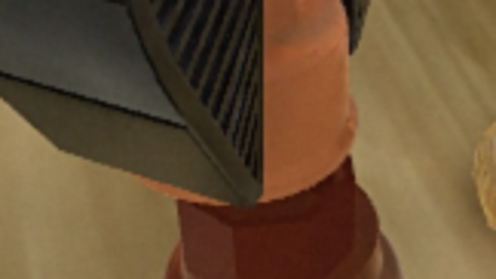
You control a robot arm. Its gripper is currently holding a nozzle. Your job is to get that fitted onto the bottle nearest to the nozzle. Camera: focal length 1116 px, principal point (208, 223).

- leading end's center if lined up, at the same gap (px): (260, 133)
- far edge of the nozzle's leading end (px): (227, 59)

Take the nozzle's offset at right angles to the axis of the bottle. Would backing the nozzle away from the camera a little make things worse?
Yes

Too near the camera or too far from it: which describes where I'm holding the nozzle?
Too far from it.

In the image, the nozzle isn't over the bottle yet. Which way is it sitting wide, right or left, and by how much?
Left, 3.6 mm

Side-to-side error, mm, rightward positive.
-3.6 mm
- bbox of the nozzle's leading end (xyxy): [106, 59, 356, 207]
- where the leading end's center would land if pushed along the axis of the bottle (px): (233, 154)
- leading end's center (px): (231, 127)

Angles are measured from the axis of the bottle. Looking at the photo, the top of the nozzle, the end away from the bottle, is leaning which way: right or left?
right

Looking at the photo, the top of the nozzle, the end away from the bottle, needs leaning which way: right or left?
left

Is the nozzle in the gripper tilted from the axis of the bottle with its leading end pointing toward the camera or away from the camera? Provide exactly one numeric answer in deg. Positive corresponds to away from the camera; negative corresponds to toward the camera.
-6

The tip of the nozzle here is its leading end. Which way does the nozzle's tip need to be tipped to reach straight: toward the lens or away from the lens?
Away from the lens, by 6°.
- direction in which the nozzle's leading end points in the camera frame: [0.03, 0.75, 0.66]
